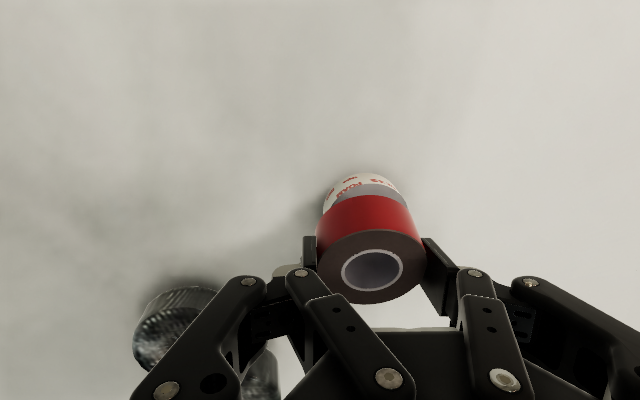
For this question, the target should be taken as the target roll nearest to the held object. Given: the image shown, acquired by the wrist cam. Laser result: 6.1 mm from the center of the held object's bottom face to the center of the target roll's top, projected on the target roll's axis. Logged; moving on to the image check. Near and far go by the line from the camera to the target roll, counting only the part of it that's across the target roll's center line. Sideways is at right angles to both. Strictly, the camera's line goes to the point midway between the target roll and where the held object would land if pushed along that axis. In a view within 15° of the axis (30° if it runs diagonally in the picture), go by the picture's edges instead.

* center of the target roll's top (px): [367, 222]
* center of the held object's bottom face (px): [364, 234]
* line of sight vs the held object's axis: 44°
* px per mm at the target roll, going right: 1.8
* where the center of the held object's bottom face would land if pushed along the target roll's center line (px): [362, 228]
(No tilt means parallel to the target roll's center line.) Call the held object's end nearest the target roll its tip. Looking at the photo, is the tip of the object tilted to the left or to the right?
To the right.
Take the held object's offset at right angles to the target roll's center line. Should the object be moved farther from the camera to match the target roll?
No
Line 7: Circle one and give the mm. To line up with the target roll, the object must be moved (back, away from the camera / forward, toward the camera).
Forward, toward the camera, 2.4 mm
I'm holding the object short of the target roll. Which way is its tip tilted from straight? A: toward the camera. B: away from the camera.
A
